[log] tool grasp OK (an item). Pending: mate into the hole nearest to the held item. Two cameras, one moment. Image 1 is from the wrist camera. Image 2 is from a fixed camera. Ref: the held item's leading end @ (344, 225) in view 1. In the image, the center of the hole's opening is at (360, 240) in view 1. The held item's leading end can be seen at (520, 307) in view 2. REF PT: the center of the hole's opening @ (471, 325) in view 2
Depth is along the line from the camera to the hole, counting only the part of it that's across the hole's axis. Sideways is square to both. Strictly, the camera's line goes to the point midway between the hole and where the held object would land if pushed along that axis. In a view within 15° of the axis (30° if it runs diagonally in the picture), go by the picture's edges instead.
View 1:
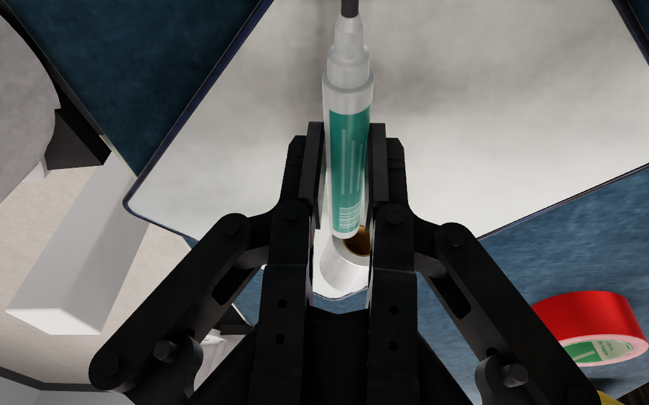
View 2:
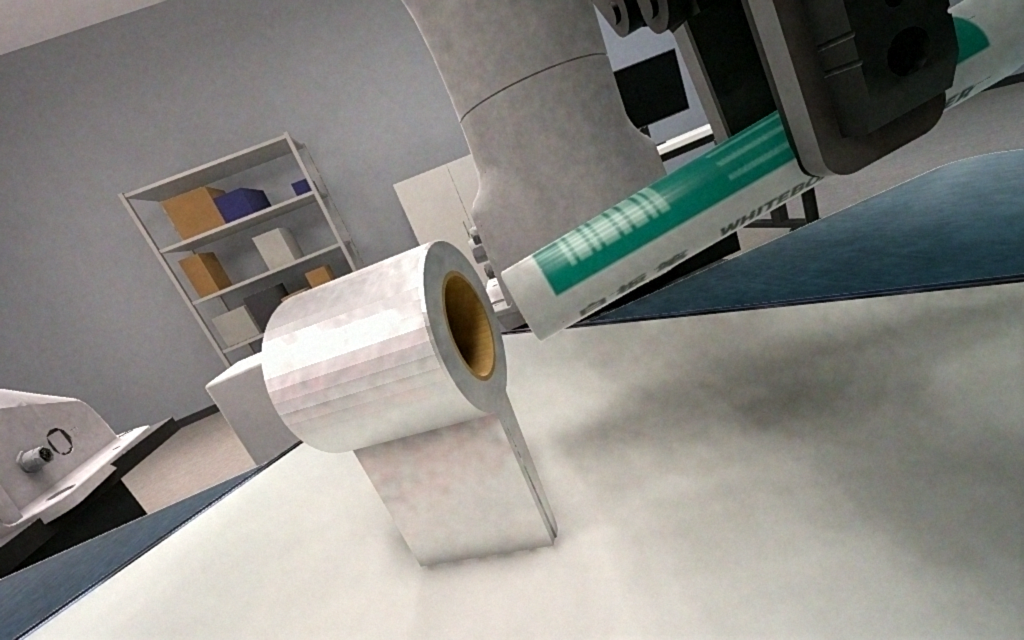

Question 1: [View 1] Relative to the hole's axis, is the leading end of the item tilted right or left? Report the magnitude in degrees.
Right, 10°

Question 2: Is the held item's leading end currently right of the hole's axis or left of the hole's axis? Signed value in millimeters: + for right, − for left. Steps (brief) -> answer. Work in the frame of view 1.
Leading end at (344, 225), hole at (360, 240)
Gap along the axis ≈ 7.1 mm
Pushed straight in, it lands at (340, 232)
Its miss has a component of 21.2 px left
Scale that way ≈ 1.76 px/mm
Offset = 21.2 / 1.76 = 12.0 mm
=> -12.0

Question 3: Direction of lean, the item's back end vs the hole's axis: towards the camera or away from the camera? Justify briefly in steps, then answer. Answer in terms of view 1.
Leading end at (344, 225)
50 mm back along its center line: (345, 173)
If it were straight, that would be at (372, 163)
The difference has a component of 17.4 px towards the camera
At about 1.53 px/mm, that's 17.4 / 1.53 = 11.4 mm
Its back end leans asin(11.4 / 50) = 13° that way, so its leading end points away from the camera
=> Towards
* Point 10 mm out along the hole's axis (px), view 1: (365, 230)
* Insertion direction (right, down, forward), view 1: [-0.22, 0.61, 0.76]
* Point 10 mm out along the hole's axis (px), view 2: (519, 309)
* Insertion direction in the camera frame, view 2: [-0.92, 0.29, 0.27]
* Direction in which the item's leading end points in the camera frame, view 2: [-0.86, 0.50, 0.08]
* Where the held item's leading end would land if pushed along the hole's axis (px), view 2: (490, 317)

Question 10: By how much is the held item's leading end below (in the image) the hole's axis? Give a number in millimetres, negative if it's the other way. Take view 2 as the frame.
-0.2

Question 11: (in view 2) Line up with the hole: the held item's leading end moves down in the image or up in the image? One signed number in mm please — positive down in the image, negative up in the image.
+0.2

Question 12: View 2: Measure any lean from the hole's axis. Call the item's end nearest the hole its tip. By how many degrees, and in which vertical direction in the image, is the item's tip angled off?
12° down

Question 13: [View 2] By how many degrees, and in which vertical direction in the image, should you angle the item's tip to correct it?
12° up
